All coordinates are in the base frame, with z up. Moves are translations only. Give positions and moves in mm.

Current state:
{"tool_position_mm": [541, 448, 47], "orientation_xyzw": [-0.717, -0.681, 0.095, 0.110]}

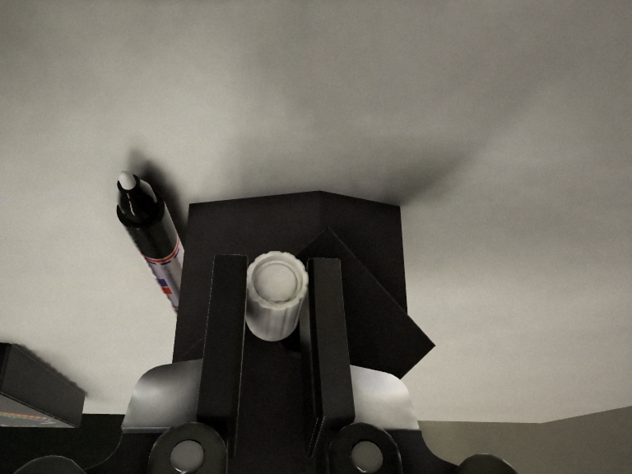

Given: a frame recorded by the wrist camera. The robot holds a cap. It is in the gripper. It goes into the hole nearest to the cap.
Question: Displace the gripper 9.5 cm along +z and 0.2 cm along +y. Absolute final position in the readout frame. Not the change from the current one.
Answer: [541, 450, 142]
